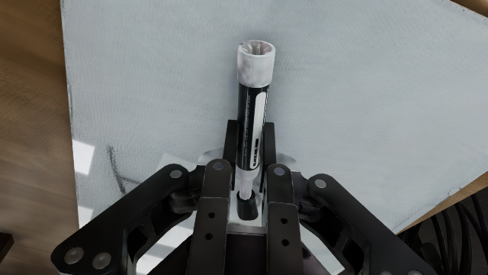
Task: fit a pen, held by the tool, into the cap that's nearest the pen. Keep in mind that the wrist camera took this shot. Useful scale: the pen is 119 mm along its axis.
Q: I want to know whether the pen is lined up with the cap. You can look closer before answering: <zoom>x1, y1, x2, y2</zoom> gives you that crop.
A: <zoom>200, 150, 300, 250</zoom>
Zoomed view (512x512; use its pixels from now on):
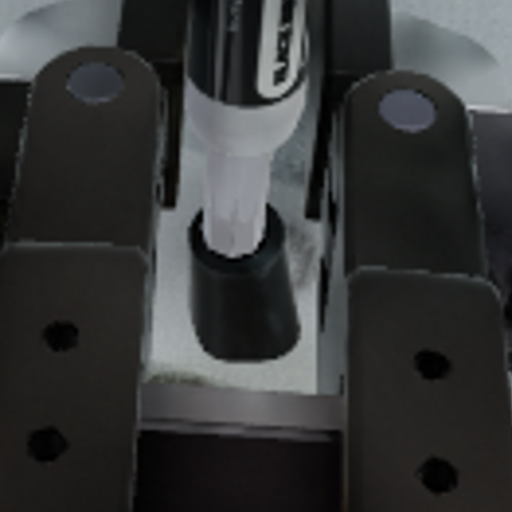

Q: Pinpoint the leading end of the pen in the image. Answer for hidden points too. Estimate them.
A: (232, 232)

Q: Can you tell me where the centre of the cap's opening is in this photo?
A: (236, 233)

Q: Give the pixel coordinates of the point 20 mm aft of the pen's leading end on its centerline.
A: (239, 147)

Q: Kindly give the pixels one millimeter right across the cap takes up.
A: 6.3

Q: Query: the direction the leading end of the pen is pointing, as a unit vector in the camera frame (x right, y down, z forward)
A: [-0.04, 0.73, 0.68]

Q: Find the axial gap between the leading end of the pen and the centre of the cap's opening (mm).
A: 10.0

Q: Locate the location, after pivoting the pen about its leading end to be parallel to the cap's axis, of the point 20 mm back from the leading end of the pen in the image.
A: (224, 146)

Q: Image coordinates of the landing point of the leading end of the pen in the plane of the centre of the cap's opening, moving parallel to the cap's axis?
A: (236, 271)

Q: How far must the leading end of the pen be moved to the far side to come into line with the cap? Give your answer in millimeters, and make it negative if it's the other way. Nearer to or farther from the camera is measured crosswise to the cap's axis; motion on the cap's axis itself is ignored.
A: 7.1

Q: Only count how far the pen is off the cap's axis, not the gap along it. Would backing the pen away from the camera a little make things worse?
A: No
